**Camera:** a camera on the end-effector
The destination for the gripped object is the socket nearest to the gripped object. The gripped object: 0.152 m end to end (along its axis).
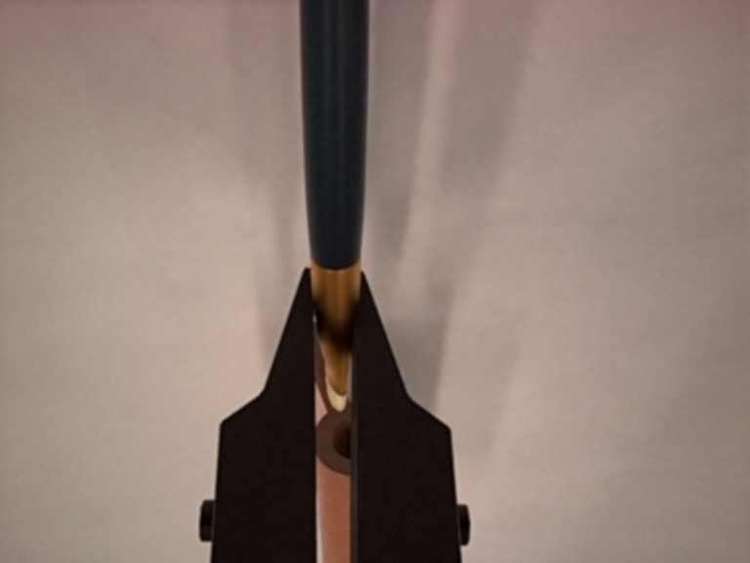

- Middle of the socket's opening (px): [354, 438]
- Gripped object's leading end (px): [336, 404]
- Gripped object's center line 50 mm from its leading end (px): [335, 223]
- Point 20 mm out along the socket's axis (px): [353, 380]
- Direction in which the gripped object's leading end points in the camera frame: [-0.03, 0.61, 0.79]
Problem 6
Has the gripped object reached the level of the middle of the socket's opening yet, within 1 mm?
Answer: No
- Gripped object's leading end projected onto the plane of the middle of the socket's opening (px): [336, 419]
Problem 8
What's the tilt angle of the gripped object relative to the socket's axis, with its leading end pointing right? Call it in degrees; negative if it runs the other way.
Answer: -1
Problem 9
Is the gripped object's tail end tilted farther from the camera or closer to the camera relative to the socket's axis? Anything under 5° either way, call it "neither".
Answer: neither
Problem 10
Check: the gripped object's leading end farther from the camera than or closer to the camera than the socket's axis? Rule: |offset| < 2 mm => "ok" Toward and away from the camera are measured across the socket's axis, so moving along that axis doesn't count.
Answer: Farther
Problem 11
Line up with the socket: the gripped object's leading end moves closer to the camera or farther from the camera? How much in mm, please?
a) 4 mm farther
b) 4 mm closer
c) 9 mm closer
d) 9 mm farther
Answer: b
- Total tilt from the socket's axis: 2°
